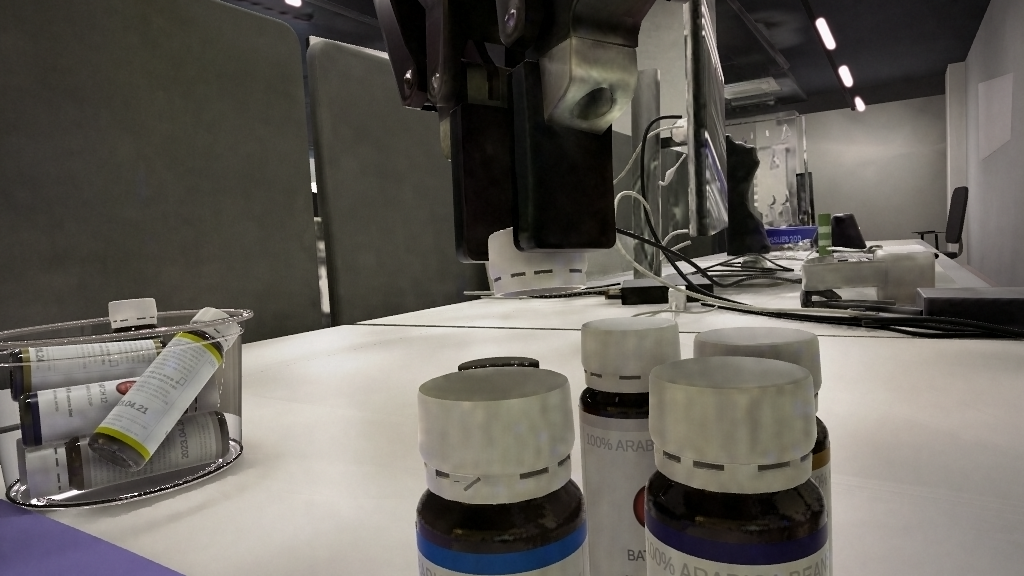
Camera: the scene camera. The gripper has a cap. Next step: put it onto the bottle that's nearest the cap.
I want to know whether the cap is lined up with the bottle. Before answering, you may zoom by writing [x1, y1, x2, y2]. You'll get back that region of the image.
[370, 120, 680, 430]
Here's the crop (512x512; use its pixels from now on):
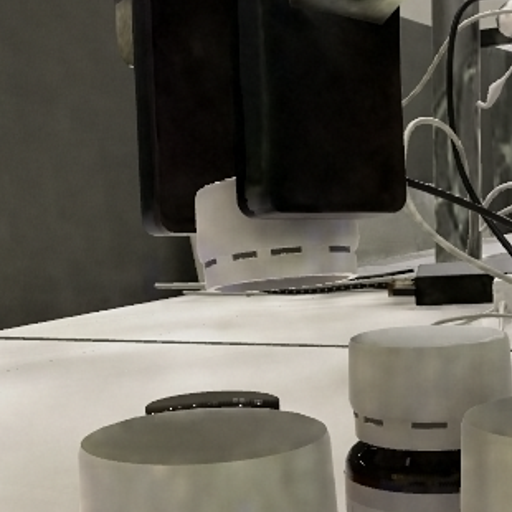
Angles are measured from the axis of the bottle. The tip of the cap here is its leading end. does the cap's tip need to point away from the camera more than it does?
yes
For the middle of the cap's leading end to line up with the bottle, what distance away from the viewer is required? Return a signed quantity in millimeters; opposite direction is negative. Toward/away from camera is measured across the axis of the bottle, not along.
-1.0
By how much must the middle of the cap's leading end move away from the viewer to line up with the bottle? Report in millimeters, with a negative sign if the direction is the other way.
-1.0
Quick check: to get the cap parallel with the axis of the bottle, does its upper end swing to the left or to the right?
Right
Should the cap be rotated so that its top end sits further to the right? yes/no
yes
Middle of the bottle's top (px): x=212, y=403
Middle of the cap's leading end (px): x=281, y=283
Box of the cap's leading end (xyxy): [205, 273, 358, 292]
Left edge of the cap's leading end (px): x=205, y=290
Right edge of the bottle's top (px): x=280, y=399
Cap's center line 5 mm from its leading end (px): x=278, y=247
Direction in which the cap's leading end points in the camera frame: [0.09, 0.99, -0.09]
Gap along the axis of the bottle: 15.6 mm
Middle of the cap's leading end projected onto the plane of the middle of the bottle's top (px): x=287, y=397
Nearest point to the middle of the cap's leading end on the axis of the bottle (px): x=205, y=288
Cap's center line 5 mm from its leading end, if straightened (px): x=279, y=247
